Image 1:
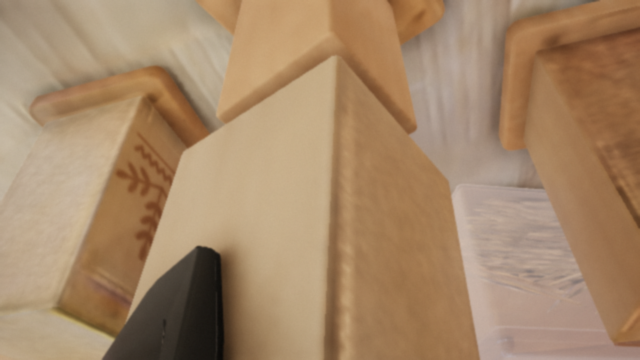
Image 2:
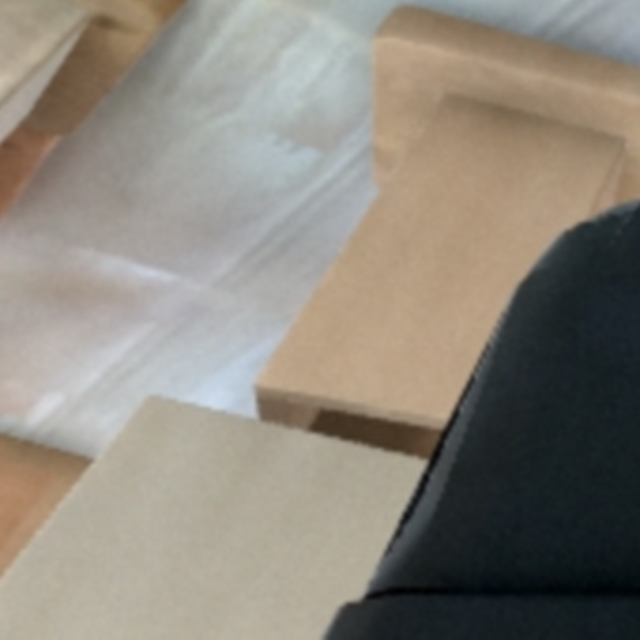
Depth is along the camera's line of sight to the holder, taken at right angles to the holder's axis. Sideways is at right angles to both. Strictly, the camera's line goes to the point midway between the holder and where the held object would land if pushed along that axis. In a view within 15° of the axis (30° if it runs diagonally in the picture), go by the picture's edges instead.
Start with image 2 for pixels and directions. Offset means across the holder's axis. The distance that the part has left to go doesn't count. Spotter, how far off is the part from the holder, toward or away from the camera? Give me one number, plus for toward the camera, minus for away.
-7.6 mm

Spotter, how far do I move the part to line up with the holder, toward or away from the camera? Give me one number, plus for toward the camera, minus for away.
+7.6 mm

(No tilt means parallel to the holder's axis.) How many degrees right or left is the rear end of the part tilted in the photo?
3° left.

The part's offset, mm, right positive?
-4.4 mm
